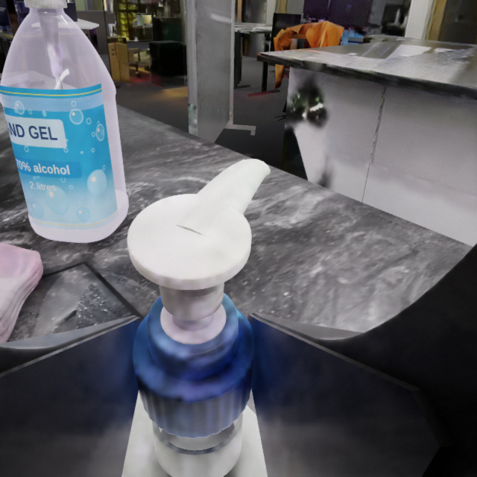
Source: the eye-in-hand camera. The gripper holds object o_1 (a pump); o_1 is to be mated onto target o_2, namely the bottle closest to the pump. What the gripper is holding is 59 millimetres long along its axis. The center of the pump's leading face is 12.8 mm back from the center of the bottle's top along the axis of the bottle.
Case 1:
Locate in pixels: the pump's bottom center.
x=196, y=383
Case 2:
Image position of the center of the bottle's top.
x=197, y=413
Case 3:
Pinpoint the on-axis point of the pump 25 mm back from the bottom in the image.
x=194, y=331
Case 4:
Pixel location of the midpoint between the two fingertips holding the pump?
x=191, y=327
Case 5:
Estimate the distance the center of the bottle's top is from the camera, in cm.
13.6 cm
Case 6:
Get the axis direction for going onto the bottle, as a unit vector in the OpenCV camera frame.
[-0.03, 0.87, 0.50]
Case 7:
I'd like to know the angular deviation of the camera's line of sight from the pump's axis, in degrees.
27.8
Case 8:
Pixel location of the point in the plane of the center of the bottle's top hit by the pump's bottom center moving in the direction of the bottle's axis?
x=197, y=414
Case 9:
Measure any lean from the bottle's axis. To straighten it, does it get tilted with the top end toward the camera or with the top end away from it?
Top away
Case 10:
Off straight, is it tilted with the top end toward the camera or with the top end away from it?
Top toward
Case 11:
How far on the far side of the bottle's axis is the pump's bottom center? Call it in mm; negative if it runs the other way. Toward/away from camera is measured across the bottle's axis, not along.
0
